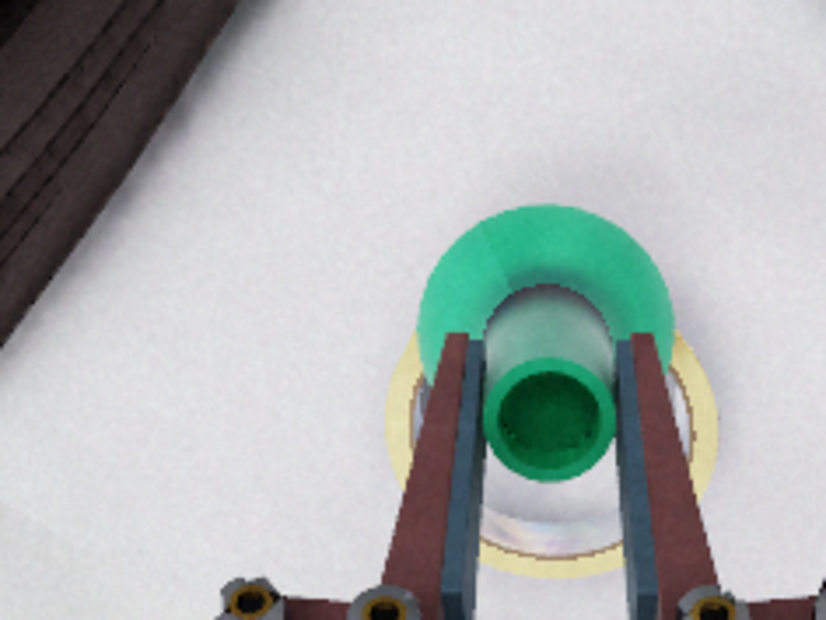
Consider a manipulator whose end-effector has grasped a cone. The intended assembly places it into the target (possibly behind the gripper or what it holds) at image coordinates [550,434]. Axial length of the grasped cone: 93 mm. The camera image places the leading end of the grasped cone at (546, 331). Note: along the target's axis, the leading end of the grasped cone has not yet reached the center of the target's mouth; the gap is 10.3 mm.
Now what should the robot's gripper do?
Tilt the cone's back end 4° left, pivoting on its leading end. Move the cone 32.2 mm toward the bottom of the picture. Then guide it straight in.
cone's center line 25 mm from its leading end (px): (547, 350)
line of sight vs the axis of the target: 17°
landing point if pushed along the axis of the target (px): (547, 325)
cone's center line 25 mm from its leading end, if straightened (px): (540, 350)
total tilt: 4°
